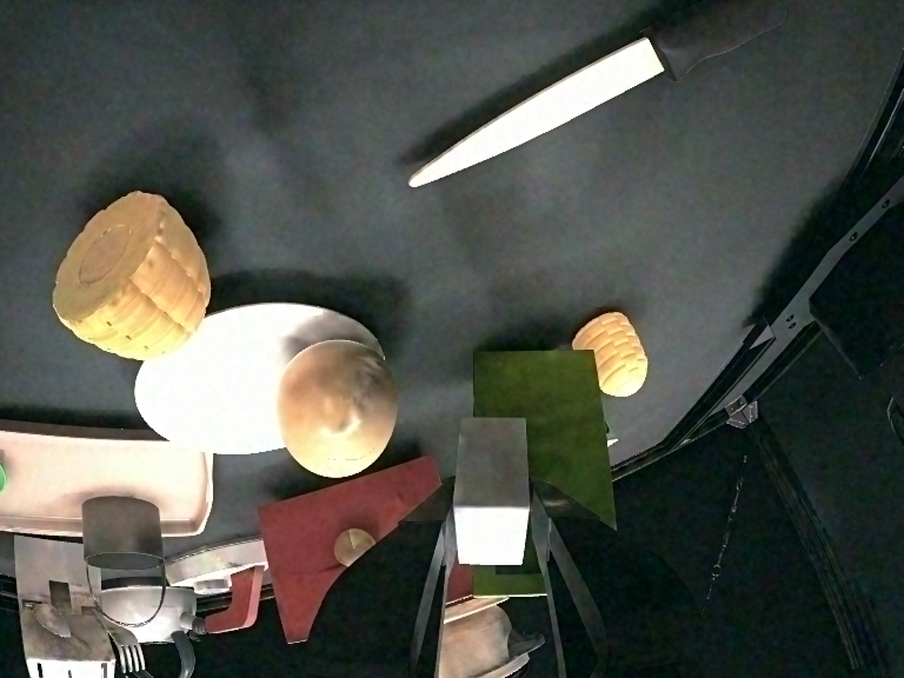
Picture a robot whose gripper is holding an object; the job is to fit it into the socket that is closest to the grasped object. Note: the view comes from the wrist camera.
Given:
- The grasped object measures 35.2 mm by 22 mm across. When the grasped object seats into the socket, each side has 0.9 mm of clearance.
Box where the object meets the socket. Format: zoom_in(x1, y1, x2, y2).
zoom_in(380, 400, 590, 610)
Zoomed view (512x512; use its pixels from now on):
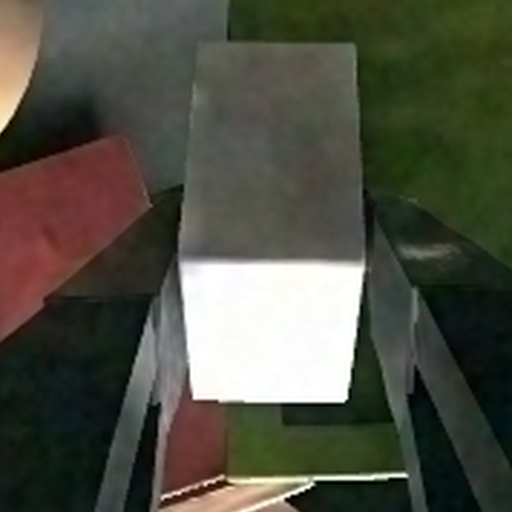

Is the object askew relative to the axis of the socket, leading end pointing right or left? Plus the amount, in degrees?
0 deg

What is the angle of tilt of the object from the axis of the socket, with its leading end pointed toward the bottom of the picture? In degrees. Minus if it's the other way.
+21

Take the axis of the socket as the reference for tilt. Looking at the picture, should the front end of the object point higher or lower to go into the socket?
higher

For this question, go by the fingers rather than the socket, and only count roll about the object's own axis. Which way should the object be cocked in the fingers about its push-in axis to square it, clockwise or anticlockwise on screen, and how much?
anticlockwise, 2°

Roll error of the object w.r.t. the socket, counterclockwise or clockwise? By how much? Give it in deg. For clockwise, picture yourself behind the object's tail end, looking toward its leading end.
Clockwise, 2 deg

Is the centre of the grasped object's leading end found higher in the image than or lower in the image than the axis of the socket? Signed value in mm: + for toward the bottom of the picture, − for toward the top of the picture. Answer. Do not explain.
0

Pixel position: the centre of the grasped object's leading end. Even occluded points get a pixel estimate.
(272,298)

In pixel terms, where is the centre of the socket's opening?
(352,311)

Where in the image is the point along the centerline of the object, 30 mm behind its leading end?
(274,173)

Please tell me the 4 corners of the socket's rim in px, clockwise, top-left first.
(276,203), (420,199), (430,420), (277,426)

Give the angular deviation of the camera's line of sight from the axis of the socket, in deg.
11 deg

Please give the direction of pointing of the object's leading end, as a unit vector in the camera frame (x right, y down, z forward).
[0.06, 0.82, 0.57]

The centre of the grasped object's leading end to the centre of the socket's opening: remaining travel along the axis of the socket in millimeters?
Hard to tell when looking along the axis: about 8 to 27 mm. A side view would settle it.

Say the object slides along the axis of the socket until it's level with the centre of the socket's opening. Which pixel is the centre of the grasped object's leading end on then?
(270,315)

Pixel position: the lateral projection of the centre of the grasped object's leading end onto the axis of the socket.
(362,293)

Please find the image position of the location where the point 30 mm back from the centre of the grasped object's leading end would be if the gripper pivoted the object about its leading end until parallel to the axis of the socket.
(278,255)

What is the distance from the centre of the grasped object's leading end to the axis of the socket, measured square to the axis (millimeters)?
13 mm
